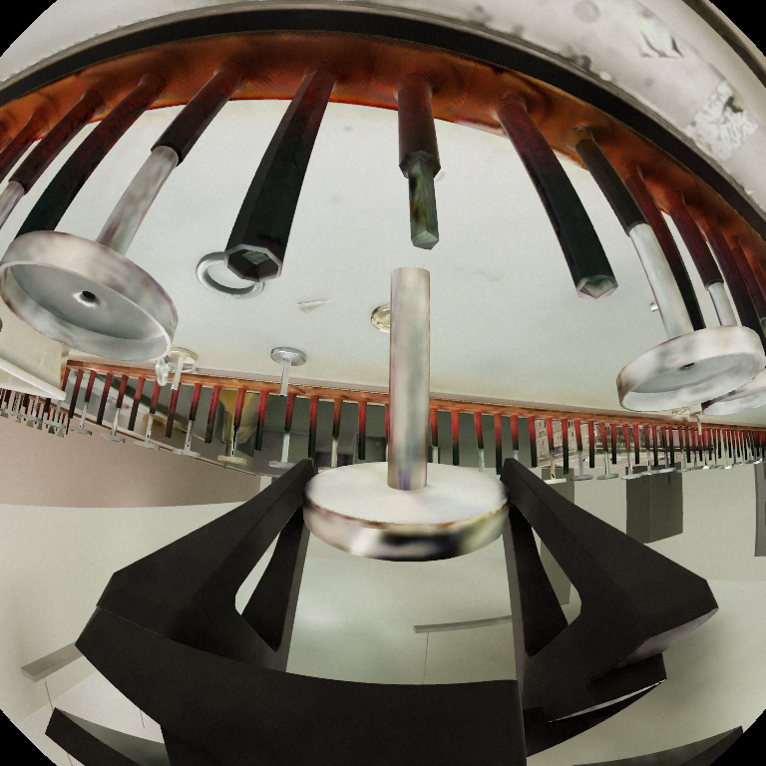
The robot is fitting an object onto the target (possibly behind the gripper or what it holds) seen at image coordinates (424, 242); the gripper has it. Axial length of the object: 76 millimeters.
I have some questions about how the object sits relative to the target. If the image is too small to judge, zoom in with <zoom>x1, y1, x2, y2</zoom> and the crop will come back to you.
<zoom>310, 200, 510, 400</zoom>
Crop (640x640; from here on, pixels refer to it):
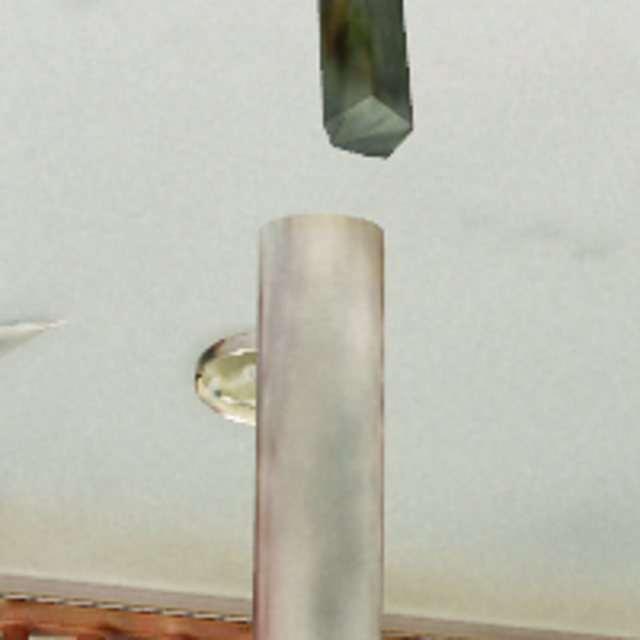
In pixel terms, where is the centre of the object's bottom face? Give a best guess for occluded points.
[321, 233]
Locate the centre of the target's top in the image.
[368, 134]
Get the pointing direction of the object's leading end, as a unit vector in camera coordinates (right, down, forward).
[0.02, -1.00, -0.01]
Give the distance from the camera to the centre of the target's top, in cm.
11.1 cm
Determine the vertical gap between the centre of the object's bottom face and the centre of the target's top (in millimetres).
7.5 mm
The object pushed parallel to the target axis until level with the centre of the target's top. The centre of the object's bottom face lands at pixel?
[322, 175]
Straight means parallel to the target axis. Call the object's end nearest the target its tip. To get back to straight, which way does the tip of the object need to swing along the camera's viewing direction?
Away from the camera
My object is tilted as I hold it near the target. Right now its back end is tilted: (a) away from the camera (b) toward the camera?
a
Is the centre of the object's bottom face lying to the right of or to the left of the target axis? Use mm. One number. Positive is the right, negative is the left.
-4.6
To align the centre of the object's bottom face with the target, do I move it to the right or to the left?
right
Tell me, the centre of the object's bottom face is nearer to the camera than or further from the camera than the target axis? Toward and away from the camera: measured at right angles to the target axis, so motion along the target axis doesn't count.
further
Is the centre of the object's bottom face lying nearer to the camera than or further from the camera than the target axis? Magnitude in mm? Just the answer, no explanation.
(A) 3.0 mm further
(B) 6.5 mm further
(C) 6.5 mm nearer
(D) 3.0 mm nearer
B
